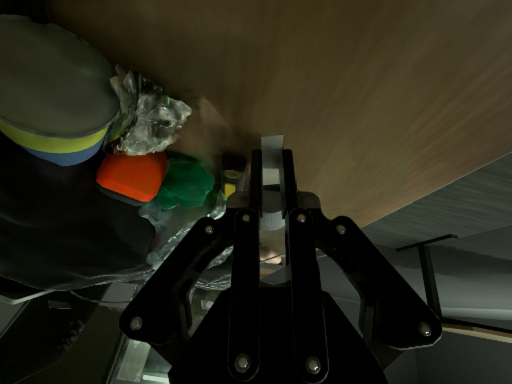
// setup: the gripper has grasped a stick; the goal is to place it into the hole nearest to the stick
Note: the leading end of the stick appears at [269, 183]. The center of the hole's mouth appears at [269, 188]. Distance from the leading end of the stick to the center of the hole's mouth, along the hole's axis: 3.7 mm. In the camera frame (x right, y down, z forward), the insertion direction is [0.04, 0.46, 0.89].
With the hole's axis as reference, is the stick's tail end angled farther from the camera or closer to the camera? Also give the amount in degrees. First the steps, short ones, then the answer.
If it were straight, the stick would be seen about 30° from end-on
It's seen about 28° from end-on
Its tail end leans 30 - 28 = 2° closer to the camera, so its leading end points farther from the camera
Answer: 2 degrees closer

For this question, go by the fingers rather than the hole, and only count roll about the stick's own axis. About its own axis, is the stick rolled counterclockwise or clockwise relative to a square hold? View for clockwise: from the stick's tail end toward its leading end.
Counterclockwise

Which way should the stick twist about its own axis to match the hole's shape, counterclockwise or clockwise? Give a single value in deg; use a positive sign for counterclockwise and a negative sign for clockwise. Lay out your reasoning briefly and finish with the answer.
Across its leading end, its midline runs from [259, 184] to [279, 182]
Matched to the hole, that would run from [259, 182] to [279, 184]
So it's rolled about 14° counterclockwise
Answer: -14

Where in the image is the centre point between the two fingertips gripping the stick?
[271, 157]

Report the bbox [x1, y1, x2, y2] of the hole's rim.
[258, 184, 281, 191]

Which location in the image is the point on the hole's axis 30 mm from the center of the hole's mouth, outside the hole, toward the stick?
[270, 166]

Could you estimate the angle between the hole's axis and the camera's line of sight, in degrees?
28

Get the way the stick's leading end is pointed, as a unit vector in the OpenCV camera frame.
[0.03, 0.44, 0.90]

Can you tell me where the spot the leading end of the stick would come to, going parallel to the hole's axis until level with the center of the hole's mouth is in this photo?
[269, 186]

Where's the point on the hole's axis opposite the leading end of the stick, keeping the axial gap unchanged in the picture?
[269, 185]

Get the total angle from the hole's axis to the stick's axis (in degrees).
2
